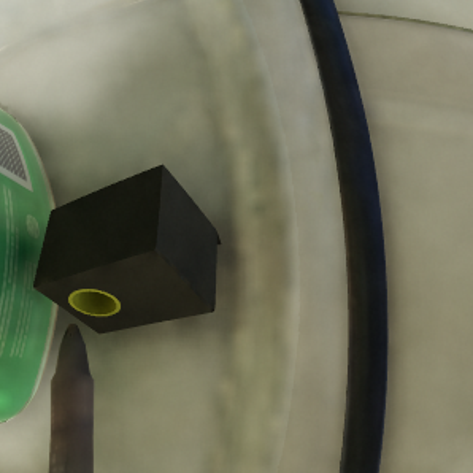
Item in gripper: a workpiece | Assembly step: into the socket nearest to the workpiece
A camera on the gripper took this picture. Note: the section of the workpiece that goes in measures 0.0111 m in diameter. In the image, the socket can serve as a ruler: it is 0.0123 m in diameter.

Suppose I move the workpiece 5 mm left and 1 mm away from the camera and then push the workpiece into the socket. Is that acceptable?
No. That move goes the wrong way. Swing the workpiece's rear end 9.4° left, pivoting on its leading end. Move the workpiece 5 mm right and 1 mm away from the camera. Then guide it straight in.
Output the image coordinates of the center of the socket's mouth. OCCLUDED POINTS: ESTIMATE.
(94, 303)
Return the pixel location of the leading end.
(72, 325)
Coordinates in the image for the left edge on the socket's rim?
(72, 299)
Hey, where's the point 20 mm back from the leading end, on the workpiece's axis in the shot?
(72, 397)
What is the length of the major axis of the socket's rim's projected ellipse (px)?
45
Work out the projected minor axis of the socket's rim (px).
22
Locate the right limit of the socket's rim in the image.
(116, 307)
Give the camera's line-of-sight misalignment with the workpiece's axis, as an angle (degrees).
62.6
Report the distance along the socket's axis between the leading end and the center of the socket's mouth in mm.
9 mm
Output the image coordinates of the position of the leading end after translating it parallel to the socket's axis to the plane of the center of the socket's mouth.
(78, 298)
